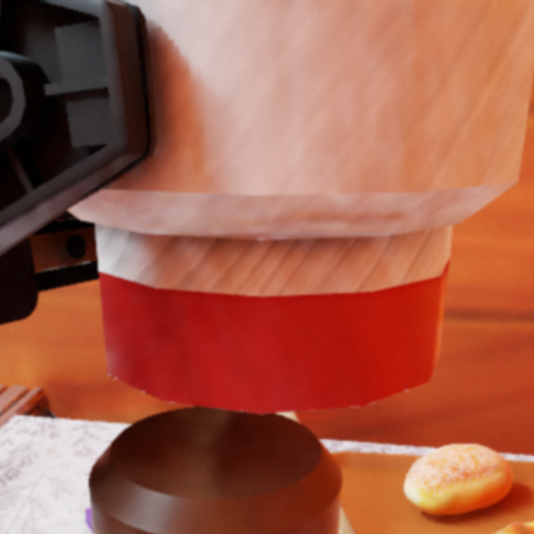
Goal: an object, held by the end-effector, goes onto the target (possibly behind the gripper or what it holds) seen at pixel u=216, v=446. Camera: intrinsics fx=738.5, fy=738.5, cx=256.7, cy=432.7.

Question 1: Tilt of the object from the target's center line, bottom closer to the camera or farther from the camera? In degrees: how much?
Closer, 1°
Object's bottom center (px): (270, 351)
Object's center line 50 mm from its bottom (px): (273, 24)
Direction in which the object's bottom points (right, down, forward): [0.00, 0.92, 0.40]
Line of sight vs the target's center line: 64°
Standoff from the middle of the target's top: 17.3 mm
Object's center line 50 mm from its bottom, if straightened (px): (278, 23)
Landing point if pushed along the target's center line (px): (268, 441)
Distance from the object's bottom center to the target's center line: 9.8 mm
